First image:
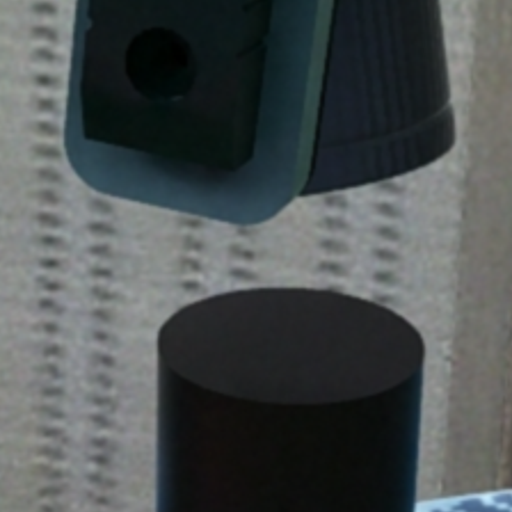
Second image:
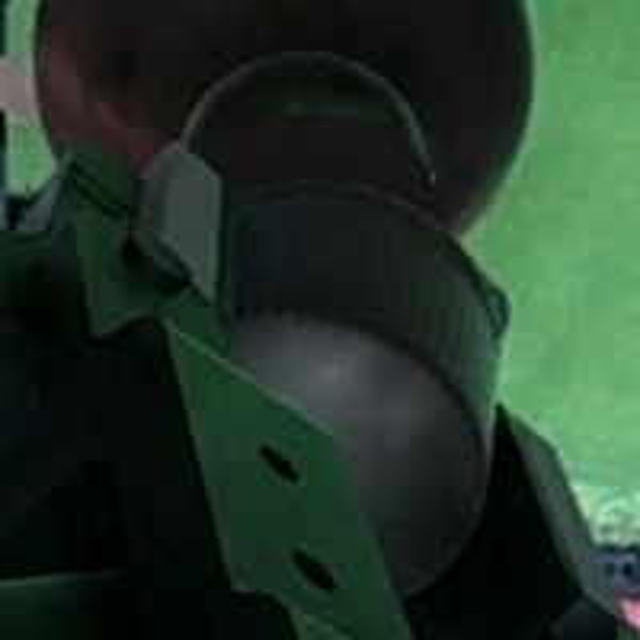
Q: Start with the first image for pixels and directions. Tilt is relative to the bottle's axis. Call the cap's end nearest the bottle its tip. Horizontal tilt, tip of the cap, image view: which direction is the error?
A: Right
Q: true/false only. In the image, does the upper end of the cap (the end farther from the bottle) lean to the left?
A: true
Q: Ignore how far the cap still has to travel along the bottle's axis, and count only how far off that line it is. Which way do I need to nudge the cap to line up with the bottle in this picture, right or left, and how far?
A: Right, 1 mm
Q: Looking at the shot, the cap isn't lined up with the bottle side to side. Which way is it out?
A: Left
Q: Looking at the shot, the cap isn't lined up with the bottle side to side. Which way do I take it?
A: Right
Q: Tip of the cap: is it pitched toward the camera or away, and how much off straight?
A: Toward, 8°
